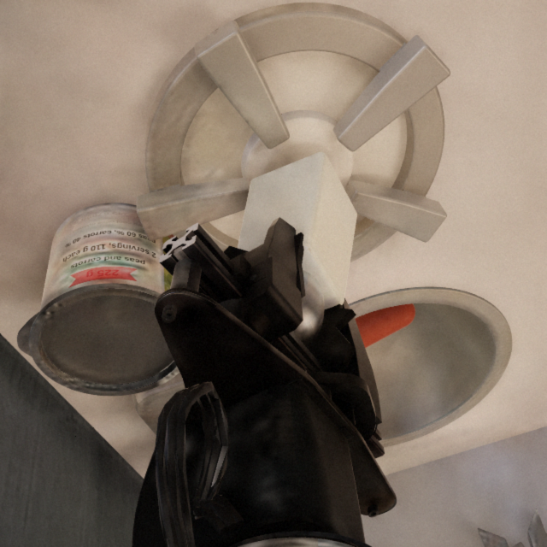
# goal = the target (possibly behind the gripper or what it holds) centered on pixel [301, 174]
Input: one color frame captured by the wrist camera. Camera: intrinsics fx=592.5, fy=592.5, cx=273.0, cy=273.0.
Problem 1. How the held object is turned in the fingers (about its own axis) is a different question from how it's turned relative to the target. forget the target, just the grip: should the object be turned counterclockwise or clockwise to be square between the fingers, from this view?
counterclockwise
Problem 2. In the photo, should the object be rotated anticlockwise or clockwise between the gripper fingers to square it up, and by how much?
It should be rotated 5° anticlockwise between the fingers.
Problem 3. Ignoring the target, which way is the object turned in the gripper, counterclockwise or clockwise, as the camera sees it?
It's turned clockwise in the gripper.
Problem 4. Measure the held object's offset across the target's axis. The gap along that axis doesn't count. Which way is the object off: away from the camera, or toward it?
toward
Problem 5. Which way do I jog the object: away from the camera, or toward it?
away
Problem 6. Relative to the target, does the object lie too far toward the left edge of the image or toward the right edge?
It lies too far toward the left edge.
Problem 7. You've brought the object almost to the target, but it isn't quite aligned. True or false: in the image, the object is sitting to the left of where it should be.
True
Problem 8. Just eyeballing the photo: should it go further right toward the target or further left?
It should go further right.
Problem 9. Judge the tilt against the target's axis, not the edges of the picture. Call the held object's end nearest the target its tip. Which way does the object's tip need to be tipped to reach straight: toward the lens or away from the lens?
Toward the lens, by 6°.
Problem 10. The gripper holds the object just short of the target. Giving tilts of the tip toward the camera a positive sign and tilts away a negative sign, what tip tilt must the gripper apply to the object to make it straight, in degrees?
+6°
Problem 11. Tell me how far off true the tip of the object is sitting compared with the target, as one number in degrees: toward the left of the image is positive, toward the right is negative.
-16°
